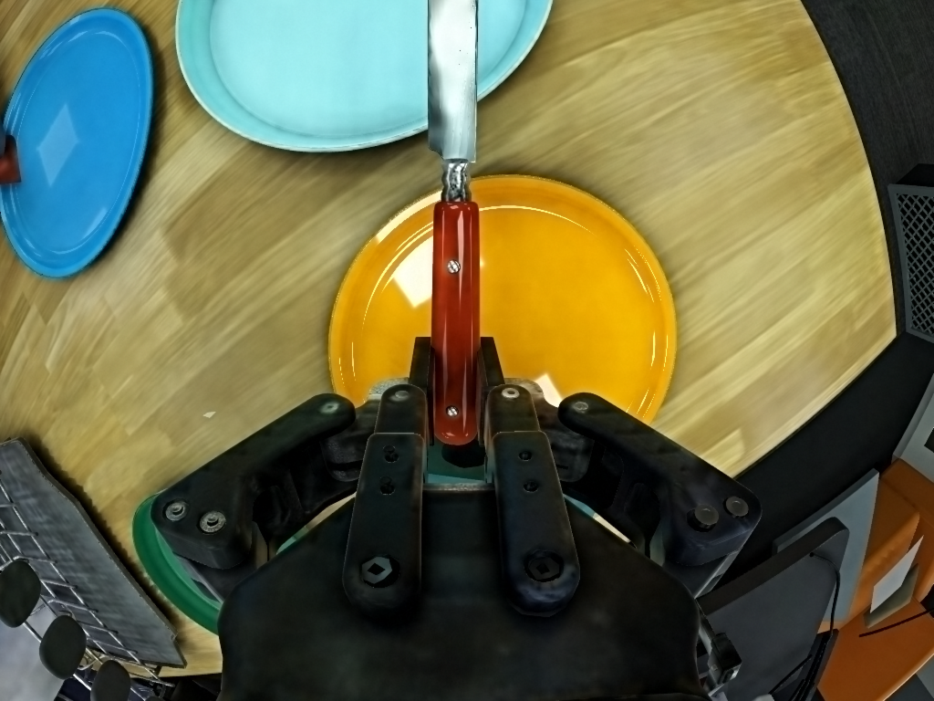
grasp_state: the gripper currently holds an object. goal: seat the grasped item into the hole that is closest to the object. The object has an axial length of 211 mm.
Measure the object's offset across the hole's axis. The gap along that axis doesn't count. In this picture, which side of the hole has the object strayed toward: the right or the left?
It has strayed toward the left.

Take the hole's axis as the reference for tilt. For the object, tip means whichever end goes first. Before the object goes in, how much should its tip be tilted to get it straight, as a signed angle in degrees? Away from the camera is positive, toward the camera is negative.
+16°
